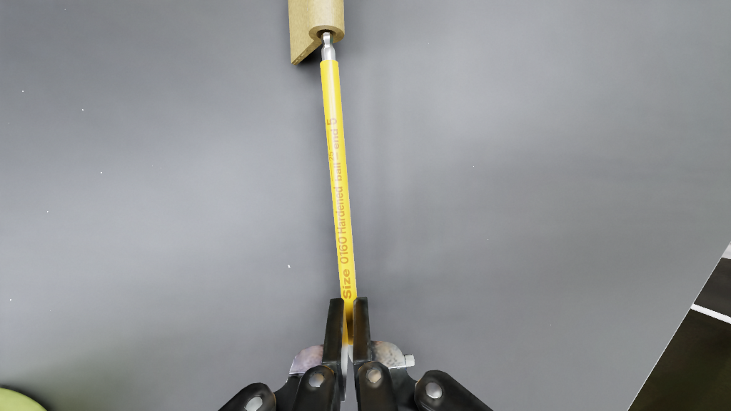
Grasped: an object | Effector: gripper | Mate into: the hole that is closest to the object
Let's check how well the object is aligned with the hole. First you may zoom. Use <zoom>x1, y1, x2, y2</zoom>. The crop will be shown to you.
<zoom>290, 0, 400, 110</zoom>
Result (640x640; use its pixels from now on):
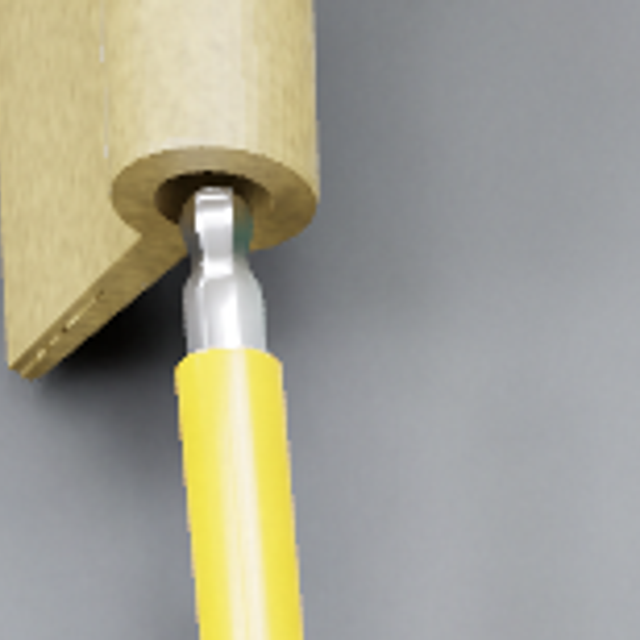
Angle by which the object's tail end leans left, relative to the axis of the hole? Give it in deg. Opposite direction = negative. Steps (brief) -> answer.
Leading end at (213, 196)
20 mm back along its center line: (240, 492)
If it were straight, that would be at (224, 488)
The difference has a component of 15.6 px right
At about 13.8 px/mm, that's 15.6 / 13.8 = 1.1 mm
Its tail end leans asin(1.1 / 20) = 3° that way, so its leading end points left
Answer: -3
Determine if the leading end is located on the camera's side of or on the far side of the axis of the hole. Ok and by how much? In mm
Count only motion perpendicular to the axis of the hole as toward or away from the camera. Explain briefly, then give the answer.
Leading end at (213, 196), hole at (214, 203)
Gap along the axis ≈ 1.0 mm
Pushed straight in, it lands at (213, 181)
Its miss has a component of 21.8 px towards the camera
Scale that way ≈ 7.3 px/mm
Offset = 21.8 / 7.3 = 3.0 mm
Answer: camera's side, 3.0 mm
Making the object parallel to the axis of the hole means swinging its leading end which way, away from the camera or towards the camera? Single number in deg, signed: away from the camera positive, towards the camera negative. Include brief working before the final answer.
If it were straight, the object would be seen about 64° from end-on
It's seen about 67° from end-on
Its tail end leans 67 - 64 = 3° away from the camera, so its leading end points towards the camera
Answer: 3
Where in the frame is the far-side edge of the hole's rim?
(215, 233)
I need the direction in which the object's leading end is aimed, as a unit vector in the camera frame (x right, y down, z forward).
[-0.07, -0.98, -0.16]
